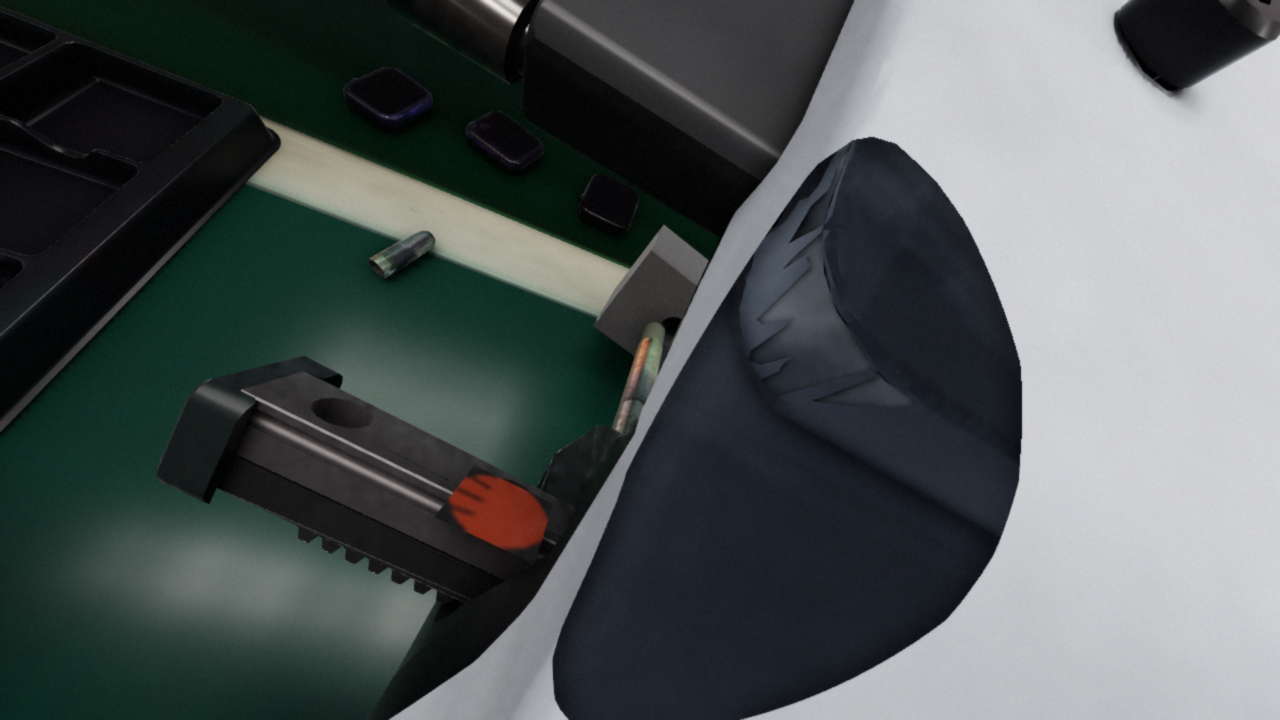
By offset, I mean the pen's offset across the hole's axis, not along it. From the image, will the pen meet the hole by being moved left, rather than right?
No
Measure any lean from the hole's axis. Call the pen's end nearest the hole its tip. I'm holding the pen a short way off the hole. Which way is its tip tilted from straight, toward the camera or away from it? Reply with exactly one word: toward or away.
toward
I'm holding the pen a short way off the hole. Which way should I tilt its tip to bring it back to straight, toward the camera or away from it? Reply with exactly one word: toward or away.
away
